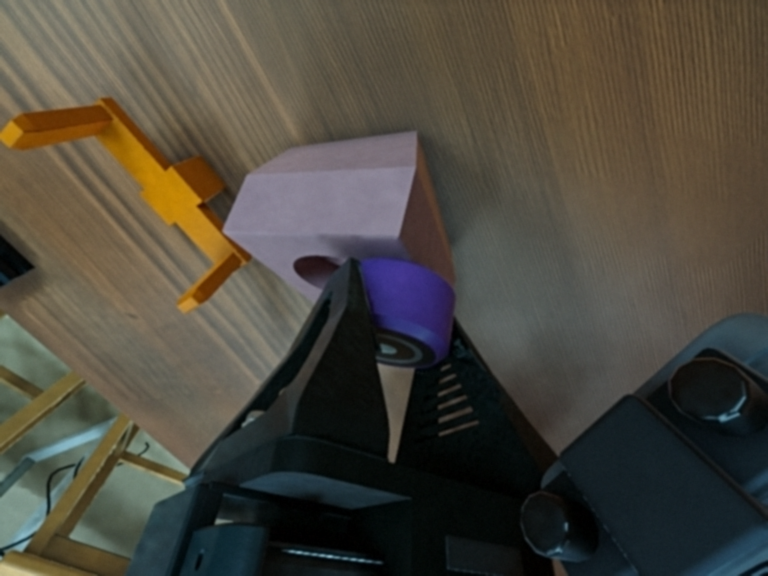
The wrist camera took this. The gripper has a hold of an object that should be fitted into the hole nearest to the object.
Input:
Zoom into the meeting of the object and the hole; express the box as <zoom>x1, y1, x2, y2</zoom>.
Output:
<zoom>160, 40, 620, 500</zoom>
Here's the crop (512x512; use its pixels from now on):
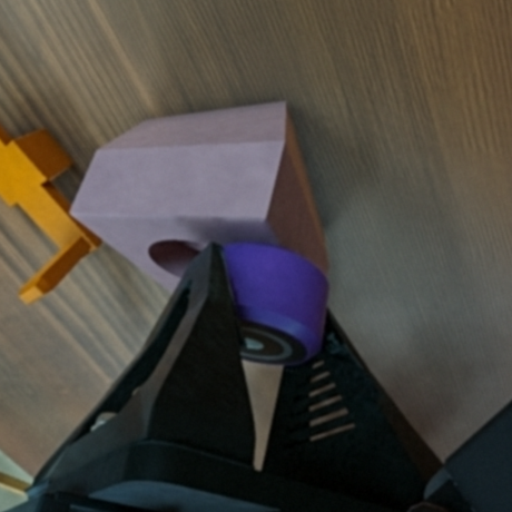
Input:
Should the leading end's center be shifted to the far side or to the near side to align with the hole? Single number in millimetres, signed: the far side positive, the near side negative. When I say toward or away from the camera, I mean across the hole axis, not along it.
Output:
19
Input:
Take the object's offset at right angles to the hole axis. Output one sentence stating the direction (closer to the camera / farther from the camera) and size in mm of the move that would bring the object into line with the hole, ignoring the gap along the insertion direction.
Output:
Move it 19 mm farther from the camera.
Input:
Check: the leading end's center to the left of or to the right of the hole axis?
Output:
Right
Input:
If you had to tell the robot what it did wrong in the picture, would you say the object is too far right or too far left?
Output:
I'd say it's too far right.
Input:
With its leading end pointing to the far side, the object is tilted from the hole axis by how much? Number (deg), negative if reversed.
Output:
7.4
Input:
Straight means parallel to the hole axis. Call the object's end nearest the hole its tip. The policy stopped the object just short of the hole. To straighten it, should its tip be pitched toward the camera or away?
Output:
Its tip should be pitched toward the camera.
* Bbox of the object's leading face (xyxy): [208, 239, 326, 301]
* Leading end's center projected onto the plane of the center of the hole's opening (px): [267, 265]
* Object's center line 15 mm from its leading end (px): [257, 311]
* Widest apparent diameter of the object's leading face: 119 px
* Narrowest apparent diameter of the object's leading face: 58 px
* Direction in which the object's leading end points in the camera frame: [0.21, -0.86, 0.47]
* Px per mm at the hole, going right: 2.5
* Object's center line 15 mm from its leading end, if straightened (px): [256, 312]
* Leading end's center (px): [265, 273]
